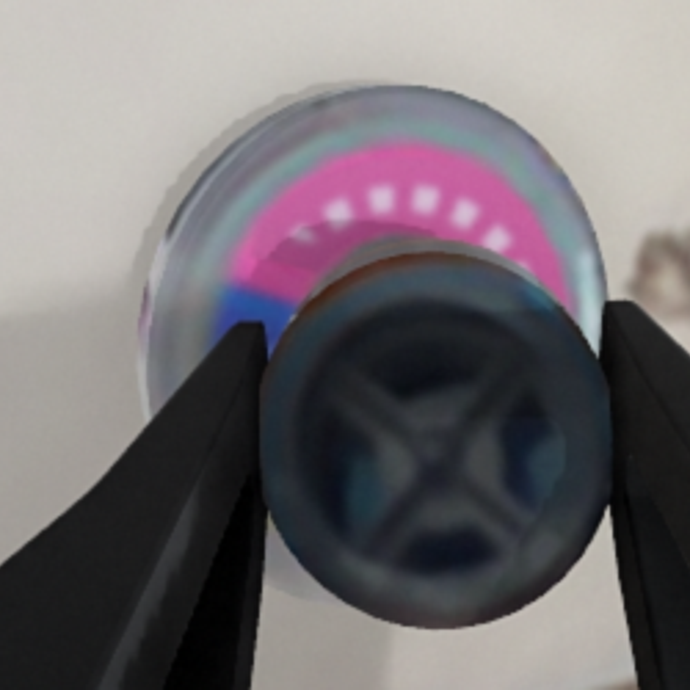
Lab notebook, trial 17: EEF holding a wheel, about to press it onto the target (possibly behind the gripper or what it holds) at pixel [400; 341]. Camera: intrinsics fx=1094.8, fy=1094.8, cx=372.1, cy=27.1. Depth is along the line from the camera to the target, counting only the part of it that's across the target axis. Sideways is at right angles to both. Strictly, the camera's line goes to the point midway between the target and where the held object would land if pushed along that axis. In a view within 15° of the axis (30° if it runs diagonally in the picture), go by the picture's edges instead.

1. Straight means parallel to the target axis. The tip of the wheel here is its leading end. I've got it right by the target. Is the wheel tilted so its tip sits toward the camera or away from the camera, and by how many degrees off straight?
Tip away from the camera, 20°
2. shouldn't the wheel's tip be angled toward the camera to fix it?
yes
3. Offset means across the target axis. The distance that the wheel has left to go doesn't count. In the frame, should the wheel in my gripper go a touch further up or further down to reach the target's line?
up
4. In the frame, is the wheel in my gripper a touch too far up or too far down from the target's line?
down
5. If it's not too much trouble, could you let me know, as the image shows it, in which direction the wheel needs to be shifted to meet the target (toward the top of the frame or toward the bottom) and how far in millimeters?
Toward the top of the frame, 4.6 mm
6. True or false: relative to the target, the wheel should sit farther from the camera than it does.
False
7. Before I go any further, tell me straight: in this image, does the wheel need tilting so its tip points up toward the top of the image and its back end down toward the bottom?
No
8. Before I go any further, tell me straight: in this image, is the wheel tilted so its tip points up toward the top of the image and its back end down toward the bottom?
Yes
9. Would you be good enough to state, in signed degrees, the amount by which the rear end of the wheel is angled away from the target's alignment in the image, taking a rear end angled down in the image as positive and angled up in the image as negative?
+13°
